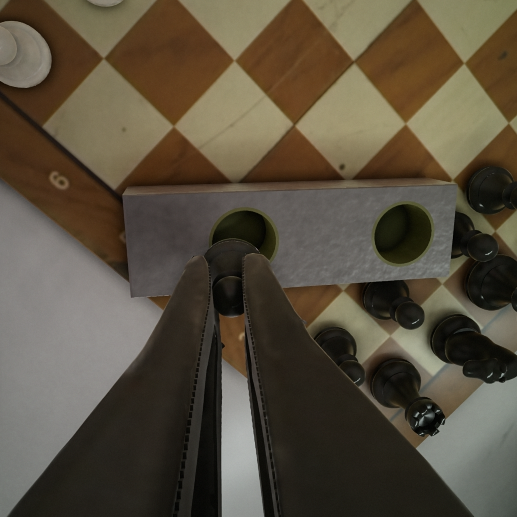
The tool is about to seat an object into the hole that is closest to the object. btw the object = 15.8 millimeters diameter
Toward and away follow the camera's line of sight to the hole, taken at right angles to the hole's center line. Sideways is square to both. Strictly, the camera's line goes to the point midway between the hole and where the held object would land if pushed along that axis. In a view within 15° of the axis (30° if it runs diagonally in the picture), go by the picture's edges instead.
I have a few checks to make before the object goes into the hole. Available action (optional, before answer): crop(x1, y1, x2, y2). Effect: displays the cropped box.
crop(140, 200, 310, 370)
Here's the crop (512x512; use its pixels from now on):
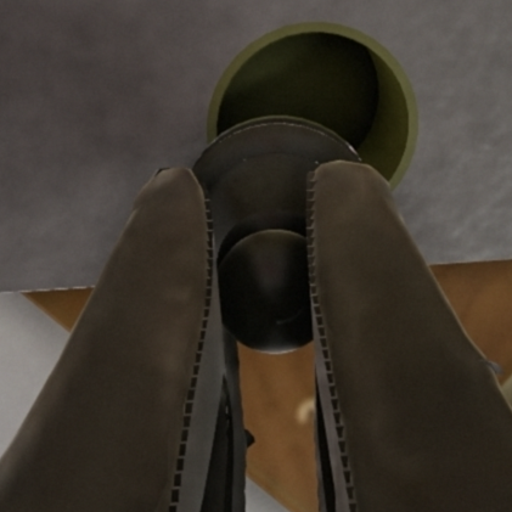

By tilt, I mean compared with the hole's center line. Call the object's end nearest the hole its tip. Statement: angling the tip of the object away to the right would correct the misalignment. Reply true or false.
false

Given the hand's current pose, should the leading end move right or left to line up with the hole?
Right

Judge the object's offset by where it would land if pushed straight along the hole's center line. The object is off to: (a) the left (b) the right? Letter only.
a

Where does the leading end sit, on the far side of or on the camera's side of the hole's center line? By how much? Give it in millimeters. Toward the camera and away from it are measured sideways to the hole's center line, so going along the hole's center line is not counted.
Far side, 0.6 mm

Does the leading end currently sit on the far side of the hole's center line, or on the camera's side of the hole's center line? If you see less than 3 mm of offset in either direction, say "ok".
ok

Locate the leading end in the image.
(279, 207)

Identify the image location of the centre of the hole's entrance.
(313, 128)

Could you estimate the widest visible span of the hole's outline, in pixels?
195 px

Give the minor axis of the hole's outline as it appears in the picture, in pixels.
186 px

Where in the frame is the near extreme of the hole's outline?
(268, 43)

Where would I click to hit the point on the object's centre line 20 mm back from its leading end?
(275, 292)

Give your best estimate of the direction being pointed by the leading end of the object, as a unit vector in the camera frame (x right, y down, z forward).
[-0.03, -0.27, 0.96]

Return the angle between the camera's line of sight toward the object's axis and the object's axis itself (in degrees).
17 deg

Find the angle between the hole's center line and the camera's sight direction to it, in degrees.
16 deg

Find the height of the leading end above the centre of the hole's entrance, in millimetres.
14.1 mm
